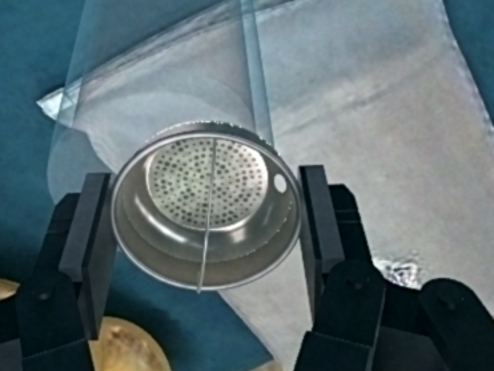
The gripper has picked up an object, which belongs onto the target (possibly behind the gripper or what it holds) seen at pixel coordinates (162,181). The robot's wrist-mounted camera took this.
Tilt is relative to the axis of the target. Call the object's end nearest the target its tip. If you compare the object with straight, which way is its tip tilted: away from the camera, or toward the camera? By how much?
Away from the camera, 9 degrees
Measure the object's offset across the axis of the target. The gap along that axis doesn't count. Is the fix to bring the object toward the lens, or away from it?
Away from the lens, 5.3 mm.
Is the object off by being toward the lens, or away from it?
Toward the lens, 5.3 mm.
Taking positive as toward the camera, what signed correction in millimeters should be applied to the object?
-5.3 mm
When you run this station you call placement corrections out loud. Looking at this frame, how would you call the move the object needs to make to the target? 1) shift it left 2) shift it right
1
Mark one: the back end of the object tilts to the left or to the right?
left
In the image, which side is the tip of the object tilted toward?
Right
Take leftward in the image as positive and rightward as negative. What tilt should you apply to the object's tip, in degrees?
3°
